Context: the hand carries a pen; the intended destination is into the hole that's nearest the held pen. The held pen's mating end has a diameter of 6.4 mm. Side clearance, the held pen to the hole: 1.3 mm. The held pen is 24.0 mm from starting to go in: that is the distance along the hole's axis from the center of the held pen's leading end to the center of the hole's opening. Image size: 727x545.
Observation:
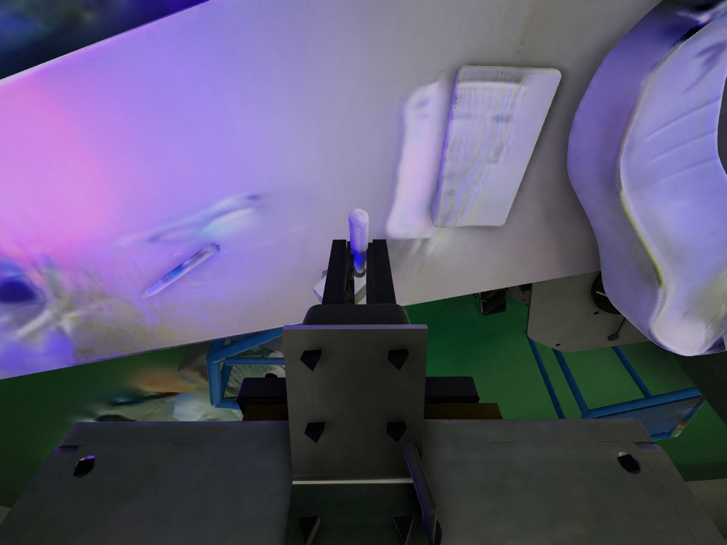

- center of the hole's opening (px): [359, 270]
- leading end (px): [360, 271]
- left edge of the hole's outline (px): [352, 270]
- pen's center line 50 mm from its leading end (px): [359, 230]
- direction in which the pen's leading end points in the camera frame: [0.00, 0.34, 0.94]
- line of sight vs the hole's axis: 16 deg
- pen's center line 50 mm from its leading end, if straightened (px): [361, 237]
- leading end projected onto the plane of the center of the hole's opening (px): [359, 281]
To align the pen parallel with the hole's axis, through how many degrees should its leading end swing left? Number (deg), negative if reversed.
+1
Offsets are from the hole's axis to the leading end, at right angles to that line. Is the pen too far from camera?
No
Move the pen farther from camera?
Yes
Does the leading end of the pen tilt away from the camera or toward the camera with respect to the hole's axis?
toward
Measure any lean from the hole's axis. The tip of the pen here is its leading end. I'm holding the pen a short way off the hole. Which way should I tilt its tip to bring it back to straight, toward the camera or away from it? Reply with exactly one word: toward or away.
away
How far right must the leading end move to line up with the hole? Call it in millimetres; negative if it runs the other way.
-0.6
